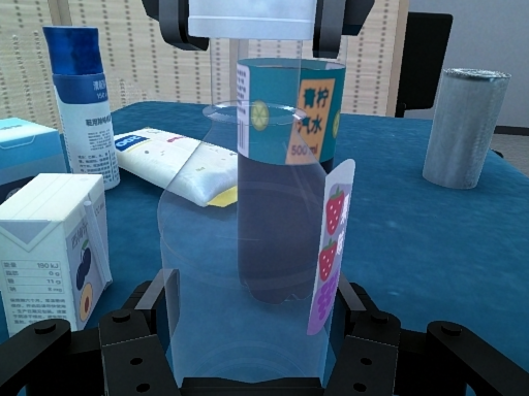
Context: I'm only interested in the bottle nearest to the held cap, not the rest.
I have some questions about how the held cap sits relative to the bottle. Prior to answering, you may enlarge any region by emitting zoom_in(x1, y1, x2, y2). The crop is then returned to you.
zoom_in(120, 0, 350, 230)
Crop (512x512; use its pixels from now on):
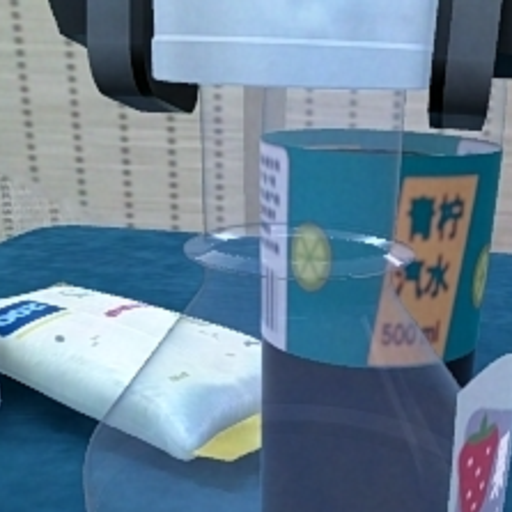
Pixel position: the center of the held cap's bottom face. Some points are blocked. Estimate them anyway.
(295, 83)
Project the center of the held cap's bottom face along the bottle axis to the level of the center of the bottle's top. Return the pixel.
(292, 243)
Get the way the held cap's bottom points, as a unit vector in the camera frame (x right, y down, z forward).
[-0.03, 0.91, 0.42]
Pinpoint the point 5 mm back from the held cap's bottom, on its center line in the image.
(296, 36)
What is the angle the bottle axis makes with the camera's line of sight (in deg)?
78.1°
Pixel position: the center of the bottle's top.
(300, 239)
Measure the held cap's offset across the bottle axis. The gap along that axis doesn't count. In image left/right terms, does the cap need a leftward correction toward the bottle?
No
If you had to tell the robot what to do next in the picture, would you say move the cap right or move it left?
I'd say move it right.
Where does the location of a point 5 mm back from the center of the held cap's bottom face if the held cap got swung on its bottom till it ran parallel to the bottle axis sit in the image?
(296, 36)
